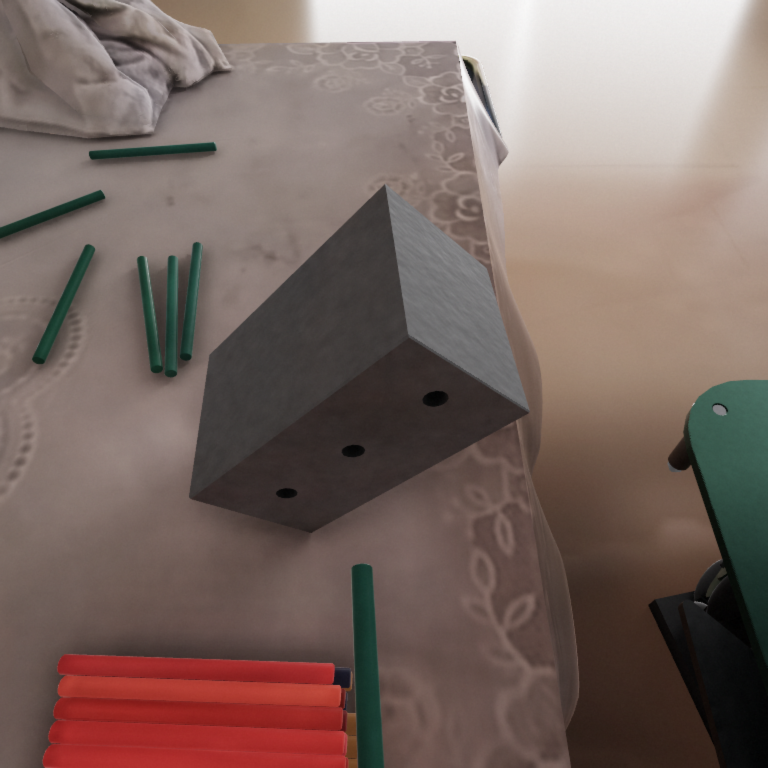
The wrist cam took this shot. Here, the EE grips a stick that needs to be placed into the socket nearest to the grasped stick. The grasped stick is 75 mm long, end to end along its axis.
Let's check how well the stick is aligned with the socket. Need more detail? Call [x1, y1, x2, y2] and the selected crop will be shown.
[170, 370, 520, 720]
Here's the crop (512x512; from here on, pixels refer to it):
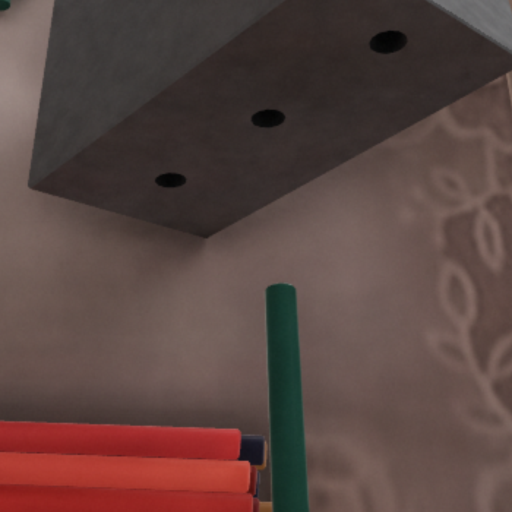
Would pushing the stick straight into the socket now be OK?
Yes. It's lined up and straight, so slide it straight in.
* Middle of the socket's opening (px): (268, 118)
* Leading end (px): (280, 288)
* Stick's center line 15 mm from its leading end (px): (284, 387)
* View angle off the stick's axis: 69°
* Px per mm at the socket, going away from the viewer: 2.9
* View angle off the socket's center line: 59°
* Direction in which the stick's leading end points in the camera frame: [-0.07, -0.77, 0.64]
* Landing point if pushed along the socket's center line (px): (270, 119)
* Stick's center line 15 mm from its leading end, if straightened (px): (286, 388)
